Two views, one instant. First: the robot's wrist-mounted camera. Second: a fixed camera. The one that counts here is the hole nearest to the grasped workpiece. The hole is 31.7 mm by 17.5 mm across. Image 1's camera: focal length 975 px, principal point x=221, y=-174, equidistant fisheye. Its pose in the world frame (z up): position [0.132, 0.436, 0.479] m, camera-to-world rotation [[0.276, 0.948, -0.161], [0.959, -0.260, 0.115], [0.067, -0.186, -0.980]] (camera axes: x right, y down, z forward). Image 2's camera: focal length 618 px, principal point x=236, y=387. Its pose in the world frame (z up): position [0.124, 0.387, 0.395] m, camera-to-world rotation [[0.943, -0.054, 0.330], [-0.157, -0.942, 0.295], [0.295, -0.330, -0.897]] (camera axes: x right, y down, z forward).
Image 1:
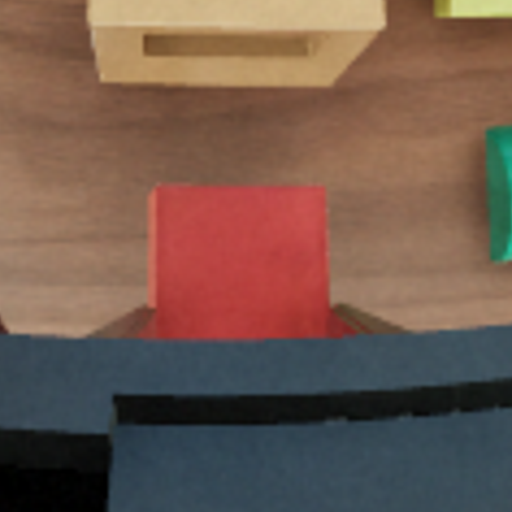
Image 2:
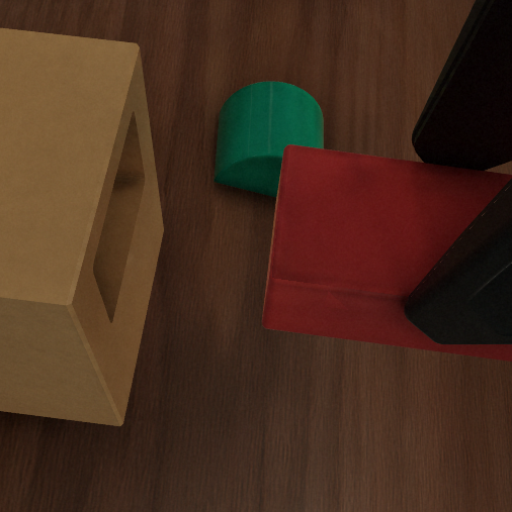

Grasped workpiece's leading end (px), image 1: x=236, y=187
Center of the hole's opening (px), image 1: x=232, y=46
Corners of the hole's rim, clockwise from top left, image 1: x=143, y=32, x=329, y=35, x=313, y=58, x=143, y=56
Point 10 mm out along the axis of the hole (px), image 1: x=233, y=102
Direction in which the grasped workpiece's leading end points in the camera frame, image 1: [-0.01, -0.91, 0.42]
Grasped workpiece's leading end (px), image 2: x=271, y=235
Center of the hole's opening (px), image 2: x=122, y=218
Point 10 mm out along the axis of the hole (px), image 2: x=181, y=225
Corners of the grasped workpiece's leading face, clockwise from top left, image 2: x=284, y=139, x=269, y=277, x=259, y=331, x=274, y=202
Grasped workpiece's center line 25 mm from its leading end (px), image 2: x=420, y=255
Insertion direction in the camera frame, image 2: [-0.99, -0.13, 0.02]
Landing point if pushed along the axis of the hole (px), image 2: x=123, y=217
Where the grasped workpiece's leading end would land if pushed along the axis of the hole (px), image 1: x=235, y=47

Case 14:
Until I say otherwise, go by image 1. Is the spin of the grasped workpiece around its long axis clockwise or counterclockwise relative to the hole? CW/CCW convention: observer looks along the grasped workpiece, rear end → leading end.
Clockwise

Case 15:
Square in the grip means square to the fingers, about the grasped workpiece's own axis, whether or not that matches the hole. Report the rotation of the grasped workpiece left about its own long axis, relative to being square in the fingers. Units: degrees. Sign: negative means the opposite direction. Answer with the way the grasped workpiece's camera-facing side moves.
-9

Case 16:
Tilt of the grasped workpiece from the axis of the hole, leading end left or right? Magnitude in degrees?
0 degrees

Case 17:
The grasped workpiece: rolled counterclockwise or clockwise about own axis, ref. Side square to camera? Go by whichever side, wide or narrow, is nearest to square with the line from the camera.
Clockwise

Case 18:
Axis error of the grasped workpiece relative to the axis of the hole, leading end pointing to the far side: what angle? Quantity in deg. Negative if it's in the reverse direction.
-2

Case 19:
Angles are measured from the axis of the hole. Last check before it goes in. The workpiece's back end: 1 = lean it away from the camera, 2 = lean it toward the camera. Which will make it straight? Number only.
2

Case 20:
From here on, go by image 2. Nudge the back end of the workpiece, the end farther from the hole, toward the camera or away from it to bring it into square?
Toward the camera
